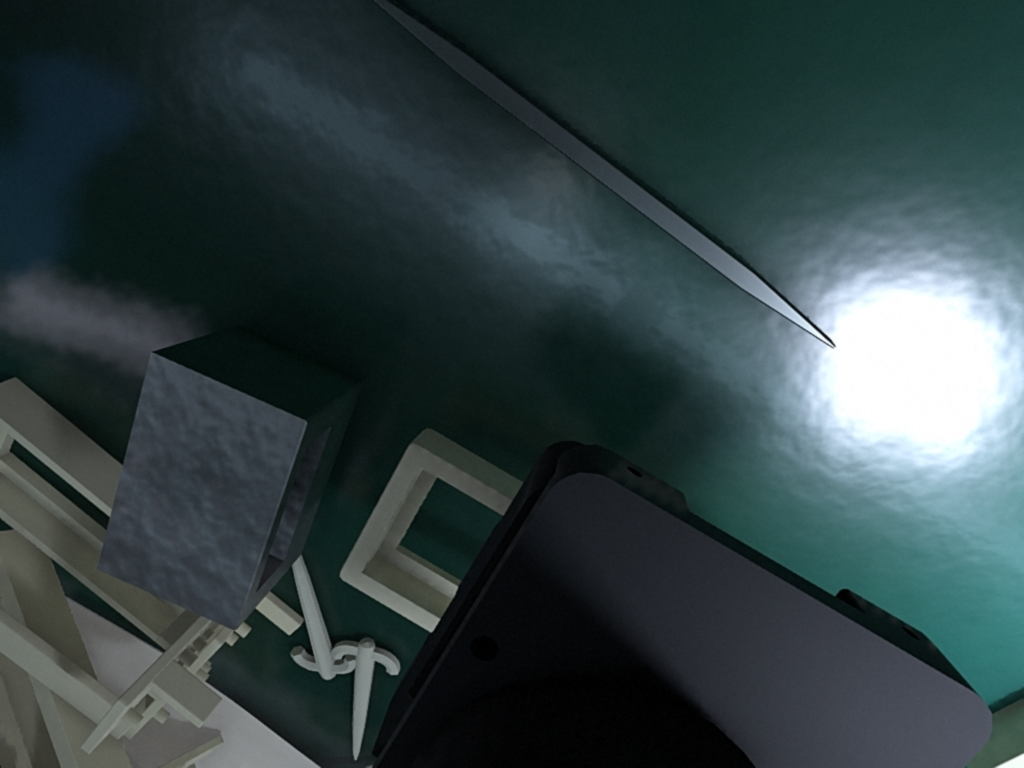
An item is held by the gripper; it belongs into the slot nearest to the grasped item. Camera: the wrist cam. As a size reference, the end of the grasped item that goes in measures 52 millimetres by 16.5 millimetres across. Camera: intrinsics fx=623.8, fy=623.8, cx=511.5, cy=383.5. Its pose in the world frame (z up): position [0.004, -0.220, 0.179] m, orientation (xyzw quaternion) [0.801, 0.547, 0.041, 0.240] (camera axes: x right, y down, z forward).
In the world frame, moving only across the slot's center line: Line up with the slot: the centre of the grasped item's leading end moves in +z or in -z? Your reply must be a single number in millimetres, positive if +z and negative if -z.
5.7

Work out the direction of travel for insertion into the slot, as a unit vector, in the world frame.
[-0.71, -0.71, 0.00]

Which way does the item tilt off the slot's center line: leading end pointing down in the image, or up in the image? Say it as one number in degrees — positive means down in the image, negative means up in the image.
-6

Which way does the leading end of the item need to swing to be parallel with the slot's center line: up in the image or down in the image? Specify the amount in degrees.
6° down

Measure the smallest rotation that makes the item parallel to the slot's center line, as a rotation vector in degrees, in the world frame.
[-3, 3, 5]

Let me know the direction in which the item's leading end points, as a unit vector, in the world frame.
[-0.77, -0.64, -0.06]

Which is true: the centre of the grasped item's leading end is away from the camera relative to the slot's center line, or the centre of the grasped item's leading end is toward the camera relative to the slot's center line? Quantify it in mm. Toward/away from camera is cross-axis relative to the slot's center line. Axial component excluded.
4.8 mm toward

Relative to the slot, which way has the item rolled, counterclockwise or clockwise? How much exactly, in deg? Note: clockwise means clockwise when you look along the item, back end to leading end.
3° clockwise
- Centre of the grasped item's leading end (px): [381, 500]
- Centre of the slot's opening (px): [294, 508]
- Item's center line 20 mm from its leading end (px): [436, 533]
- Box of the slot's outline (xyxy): [255, 425, 331, 593]
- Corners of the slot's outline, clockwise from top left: [306, 446], [331, 425], [283, 561], [255, 593]
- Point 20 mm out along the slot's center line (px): [351, 534]
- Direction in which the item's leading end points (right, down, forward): [-0.86, -0.50, 0.02]
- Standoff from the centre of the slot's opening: 24.5 mm
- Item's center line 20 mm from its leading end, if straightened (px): [440, 526]
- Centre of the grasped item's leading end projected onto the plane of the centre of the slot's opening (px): [310, 469]
